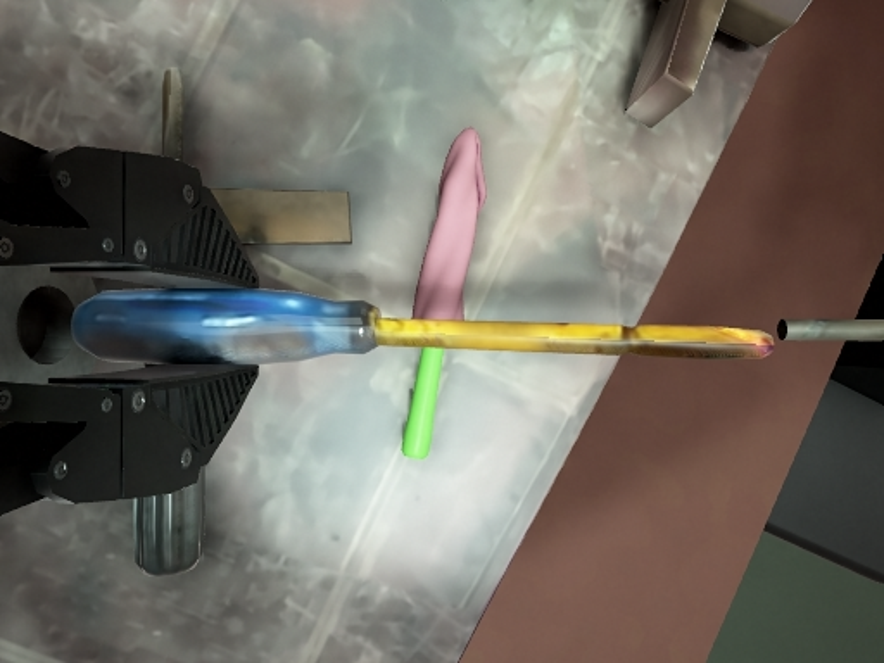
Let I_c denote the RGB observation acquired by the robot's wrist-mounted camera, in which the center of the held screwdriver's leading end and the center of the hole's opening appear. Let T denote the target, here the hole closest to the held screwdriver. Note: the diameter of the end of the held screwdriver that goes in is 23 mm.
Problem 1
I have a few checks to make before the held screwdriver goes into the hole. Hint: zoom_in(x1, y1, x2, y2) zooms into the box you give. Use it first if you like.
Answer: zoom_in(0, 180, 350, 530)
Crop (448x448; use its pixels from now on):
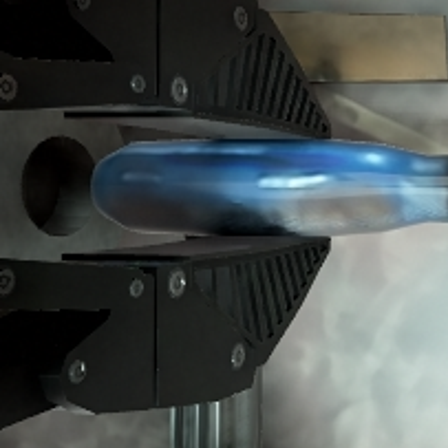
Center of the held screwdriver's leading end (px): (106, 186)
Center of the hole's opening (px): (62, 186)
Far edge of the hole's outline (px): (99, 186)
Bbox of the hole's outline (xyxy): [20, 135, 99, 237]
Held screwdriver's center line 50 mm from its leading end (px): (296, 189)
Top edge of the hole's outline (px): (63, 135)
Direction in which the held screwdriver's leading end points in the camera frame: [-1.00, -0.02, 0.08]
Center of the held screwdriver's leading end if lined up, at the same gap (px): (94, 186)
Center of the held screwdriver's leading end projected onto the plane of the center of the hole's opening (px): (75, 186)

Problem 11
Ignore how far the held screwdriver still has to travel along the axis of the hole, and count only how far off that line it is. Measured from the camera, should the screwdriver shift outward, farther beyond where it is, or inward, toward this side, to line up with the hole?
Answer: Inward

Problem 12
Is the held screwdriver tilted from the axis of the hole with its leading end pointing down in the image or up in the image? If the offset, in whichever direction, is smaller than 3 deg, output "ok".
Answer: ok

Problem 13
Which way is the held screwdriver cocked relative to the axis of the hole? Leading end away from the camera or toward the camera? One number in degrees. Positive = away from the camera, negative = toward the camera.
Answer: -2.4
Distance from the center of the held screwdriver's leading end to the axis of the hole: 4.3 mm
